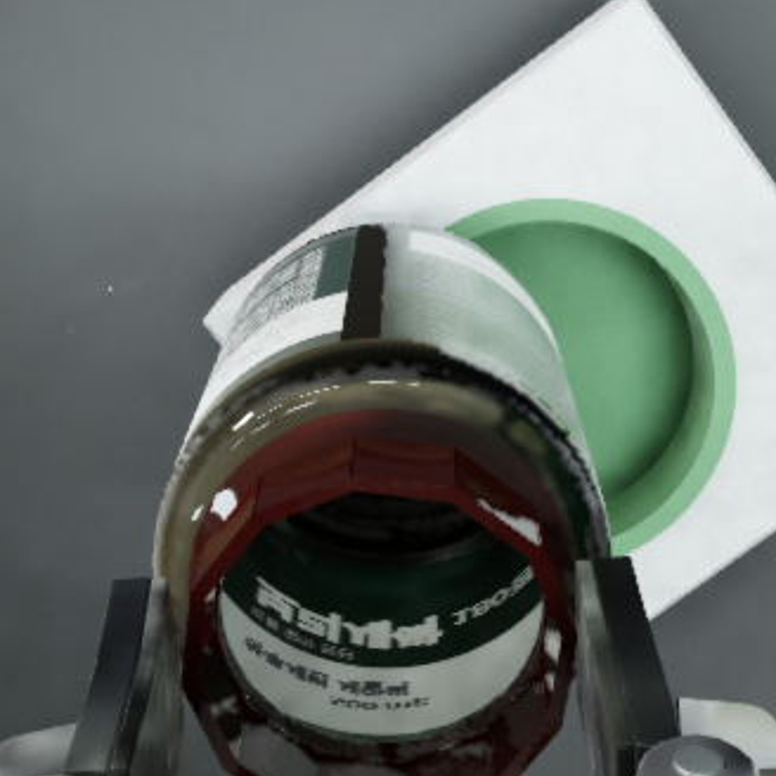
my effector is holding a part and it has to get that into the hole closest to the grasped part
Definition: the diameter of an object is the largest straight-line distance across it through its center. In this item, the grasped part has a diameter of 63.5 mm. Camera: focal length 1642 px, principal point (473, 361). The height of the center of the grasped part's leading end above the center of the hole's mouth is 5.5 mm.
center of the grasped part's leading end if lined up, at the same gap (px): (548, 395)
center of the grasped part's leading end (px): (391, 383)
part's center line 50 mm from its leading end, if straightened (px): (388, 445)

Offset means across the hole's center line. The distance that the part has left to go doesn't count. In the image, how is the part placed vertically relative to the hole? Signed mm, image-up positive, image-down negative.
+2.5 mm
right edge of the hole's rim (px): (714, 388)

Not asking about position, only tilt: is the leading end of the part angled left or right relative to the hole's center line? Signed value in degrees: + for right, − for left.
0
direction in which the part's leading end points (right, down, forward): [-0.03, -0.29, 0.96]
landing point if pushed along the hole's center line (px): (392, 377)

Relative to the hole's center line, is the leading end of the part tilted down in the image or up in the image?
up

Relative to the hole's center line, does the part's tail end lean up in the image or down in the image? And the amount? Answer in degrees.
down, 6°

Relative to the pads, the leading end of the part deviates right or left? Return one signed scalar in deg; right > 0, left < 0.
1
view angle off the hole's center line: 12°
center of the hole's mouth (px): (546, 389)
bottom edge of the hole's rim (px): (545, 552)
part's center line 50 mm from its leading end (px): (387, 477)
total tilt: 6°
